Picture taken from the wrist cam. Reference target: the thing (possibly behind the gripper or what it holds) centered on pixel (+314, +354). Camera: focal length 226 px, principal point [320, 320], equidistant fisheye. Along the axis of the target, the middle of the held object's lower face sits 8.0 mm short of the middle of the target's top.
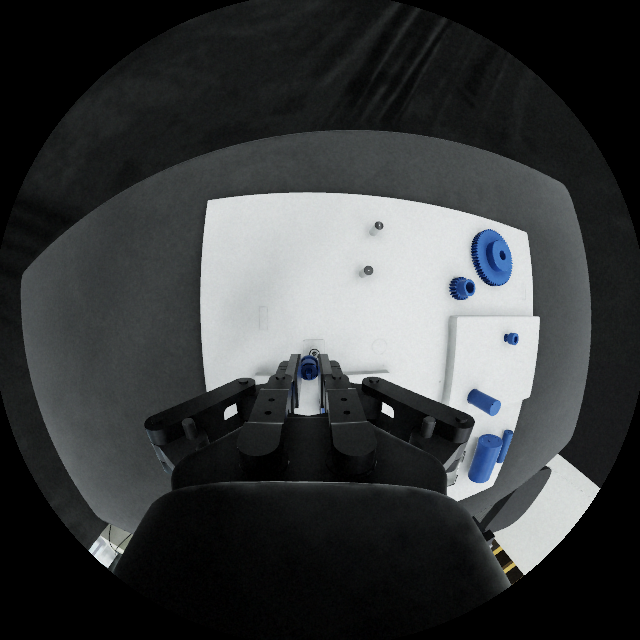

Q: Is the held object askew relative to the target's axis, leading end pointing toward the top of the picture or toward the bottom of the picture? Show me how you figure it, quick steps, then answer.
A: Leading end at [309, 364]
20 mm back along its center line: [308, 374]
If it were straight, that would be at [309, 371]
The difference has a component of 3.5 px toward the bottom of the picture
At about 1.46 px/mm, that's 3.5 / 1.46 = 2.4 mm
Its rear end leans asin(2.4 / 20) = 7° that way, so its leading end points toward the top of the picture
=> up
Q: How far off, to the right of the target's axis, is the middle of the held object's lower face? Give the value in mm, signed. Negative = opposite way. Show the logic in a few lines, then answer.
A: Leading end at [309, 364], target at [314, 354]
Gap along the axis ≈ 8.0 mm
Pushed straight on, it lands at [309, 361]
Its miss has a component of 5.5 px to the left
Scale that way ≈ 1.3 px/mm
Offset = 5.5 / 1.3 = 4.2 mm
=> -4.2
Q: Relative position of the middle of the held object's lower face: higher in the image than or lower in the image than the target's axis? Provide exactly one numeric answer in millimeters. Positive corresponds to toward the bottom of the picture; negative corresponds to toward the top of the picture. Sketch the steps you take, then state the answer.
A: Leading end at [309, 364], target at [314, 354]
Gap along the axis ≈ 8.0 mm
Pushed straight on, it lands at [309, 361]
Its miss has a component of 7.3 px toward the bottom of the picture
Scale that way ≈ 1.27 px/mm
Offset = 7.3 / 1.27 = 5.7 mm
=> +5.7
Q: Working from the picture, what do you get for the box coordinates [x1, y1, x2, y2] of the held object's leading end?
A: [299, 354, 318, 372]
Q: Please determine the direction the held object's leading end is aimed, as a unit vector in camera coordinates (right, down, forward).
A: [-0.03, -0.17, 0.98]
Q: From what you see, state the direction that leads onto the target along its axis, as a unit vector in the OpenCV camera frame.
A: [-0.05, -0.05, 1.00]
